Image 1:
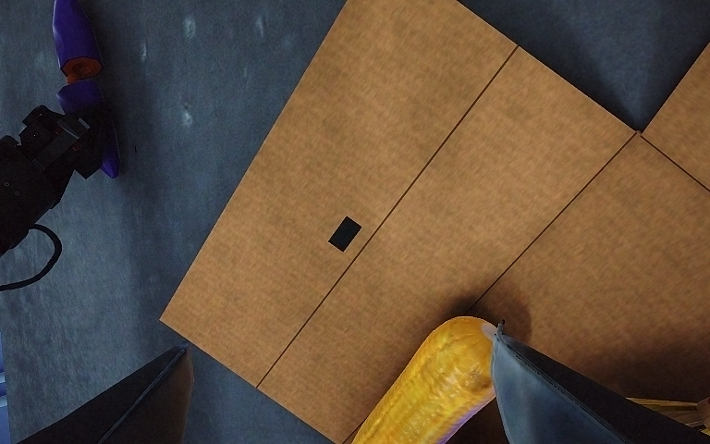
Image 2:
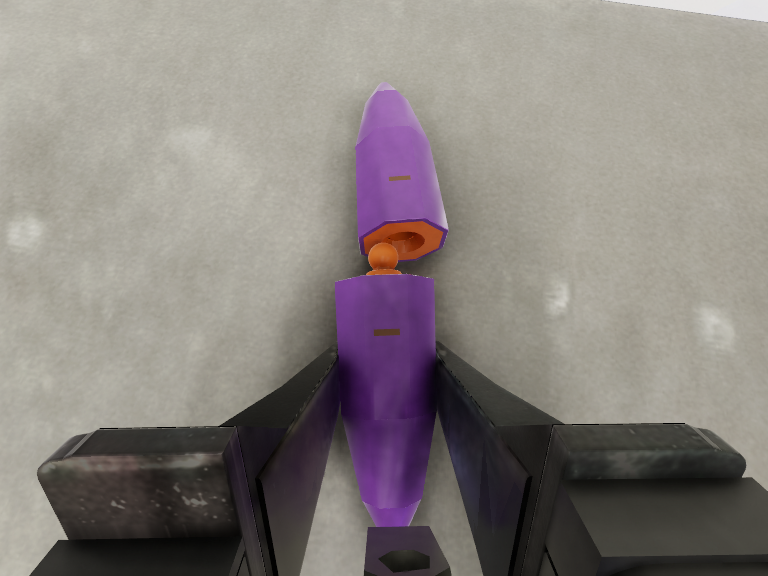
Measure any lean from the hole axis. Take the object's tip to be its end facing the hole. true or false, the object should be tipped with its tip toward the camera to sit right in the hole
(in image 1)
false
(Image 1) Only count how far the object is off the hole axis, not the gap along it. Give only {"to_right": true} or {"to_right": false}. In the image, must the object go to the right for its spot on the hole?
{"to_right": true}
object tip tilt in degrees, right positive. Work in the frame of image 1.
-9
